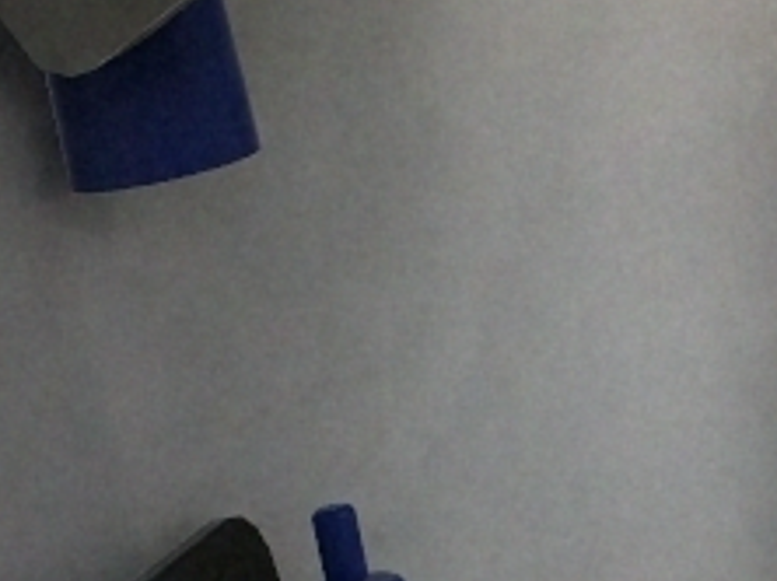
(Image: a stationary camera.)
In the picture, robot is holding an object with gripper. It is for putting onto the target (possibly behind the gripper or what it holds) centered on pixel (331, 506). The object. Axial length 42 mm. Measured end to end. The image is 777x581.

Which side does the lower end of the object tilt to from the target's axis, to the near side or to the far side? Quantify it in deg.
0°
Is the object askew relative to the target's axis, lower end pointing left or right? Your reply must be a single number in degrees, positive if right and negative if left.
0
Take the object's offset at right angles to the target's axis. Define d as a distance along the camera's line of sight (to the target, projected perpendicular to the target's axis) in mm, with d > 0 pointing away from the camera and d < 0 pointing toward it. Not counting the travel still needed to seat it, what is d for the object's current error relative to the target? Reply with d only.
3.3
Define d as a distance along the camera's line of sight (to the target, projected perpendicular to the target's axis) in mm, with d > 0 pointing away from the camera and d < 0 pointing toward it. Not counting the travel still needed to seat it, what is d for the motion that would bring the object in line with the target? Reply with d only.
-3.3
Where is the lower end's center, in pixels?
(166, 168)
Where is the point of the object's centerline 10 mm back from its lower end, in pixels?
(142, 67)
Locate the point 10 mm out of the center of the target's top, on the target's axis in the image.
(308, 408)
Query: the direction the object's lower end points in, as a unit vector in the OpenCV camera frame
[0.21, 0.95, 0.22]
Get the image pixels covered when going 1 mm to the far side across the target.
2.0
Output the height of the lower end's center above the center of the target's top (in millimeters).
35.5 mm
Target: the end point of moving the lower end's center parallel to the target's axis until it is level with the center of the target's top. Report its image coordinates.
(250, 518)
